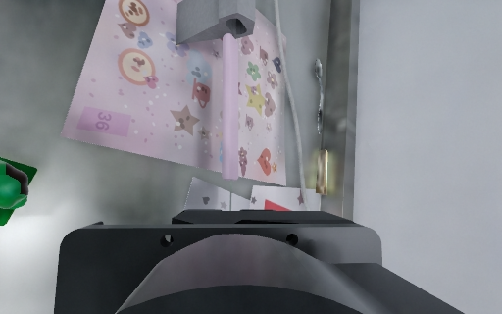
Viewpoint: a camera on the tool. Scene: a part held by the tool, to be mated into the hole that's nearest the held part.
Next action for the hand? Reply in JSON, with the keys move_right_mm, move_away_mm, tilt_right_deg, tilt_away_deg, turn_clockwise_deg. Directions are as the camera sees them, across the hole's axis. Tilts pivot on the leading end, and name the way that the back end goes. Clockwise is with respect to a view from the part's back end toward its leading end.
{"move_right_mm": 4.3, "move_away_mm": -2.5, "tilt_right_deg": 0, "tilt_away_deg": 2, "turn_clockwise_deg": 0}
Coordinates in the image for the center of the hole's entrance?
(236, 26)
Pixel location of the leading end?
(230, 38)
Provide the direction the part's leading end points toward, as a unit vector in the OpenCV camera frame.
[0.00, -0.99, 0.14]
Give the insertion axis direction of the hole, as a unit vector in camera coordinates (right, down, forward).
[0.00, -0.99, 0.11]
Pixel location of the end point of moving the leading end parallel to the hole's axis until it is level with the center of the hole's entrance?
(230, 28)
